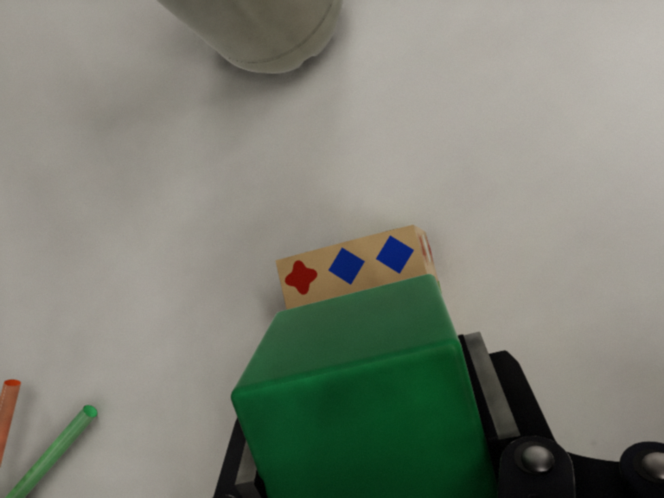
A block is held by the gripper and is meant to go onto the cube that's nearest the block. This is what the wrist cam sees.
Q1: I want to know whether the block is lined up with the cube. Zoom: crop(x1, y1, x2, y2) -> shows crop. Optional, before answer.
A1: crop(190, 108, 580, 498)
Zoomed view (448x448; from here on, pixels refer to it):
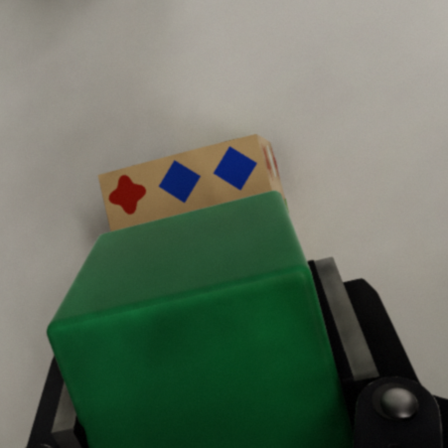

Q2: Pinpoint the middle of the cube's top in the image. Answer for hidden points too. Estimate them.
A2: (194, 237)

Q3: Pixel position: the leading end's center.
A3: (211, 295)

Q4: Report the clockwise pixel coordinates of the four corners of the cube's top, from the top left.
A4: (95, 174), (257, 131), (303, 306), (133, 338)

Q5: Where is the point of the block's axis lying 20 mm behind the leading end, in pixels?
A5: (210, 334)

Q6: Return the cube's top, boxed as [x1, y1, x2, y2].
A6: [95, 131, 303, 338]

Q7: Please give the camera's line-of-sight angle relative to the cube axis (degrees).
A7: 13

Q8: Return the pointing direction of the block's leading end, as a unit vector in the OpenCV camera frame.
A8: [0.09, -0.23, 0.97]

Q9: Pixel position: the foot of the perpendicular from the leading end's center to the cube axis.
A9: (179, 244)

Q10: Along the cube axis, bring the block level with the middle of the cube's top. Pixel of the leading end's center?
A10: (222, 281)

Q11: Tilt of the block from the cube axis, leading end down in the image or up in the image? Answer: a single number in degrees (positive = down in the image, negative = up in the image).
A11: -15

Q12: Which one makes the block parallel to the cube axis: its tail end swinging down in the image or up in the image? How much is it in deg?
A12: 15° up

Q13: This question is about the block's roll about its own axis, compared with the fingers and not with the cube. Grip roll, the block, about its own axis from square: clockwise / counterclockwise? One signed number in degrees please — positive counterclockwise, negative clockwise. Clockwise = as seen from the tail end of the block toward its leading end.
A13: 0

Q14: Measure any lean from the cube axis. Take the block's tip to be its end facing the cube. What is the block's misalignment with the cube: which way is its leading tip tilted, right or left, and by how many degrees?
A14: Left, 9 degrees

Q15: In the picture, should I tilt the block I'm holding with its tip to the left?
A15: No

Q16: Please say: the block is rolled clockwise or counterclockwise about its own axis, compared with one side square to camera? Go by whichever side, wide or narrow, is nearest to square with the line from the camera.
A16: counterclockwise

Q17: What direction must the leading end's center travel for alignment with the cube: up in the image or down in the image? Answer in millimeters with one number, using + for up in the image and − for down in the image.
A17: 13.4

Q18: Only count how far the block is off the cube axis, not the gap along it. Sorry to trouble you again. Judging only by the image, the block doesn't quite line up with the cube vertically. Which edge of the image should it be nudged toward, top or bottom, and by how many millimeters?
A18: Top, 13.4 mm
